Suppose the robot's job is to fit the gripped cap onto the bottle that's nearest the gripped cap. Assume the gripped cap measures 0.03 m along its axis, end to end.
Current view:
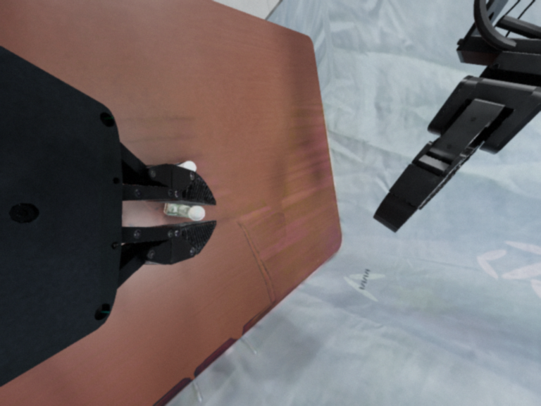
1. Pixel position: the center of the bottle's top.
(188, 211)
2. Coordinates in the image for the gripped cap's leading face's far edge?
(202, 215)
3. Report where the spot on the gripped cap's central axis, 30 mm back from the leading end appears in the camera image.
(196, 213)
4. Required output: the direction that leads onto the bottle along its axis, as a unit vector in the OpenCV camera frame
[-0.63, -0.04, 0.78]
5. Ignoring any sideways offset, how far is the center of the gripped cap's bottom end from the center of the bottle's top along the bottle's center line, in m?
Hard to tell at this size: probably 0.0260 to 0.0520 m. A closer look would help.
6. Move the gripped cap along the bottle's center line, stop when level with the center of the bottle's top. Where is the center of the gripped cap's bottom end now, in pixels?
(188, 211)
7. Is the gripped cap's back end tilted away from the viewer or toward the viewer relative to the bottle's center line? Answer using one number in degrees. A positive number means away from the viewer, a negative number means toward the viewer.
-15
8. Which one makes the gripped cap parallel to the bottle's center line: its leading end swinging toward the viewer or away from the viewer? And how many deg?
toward, 15 deg
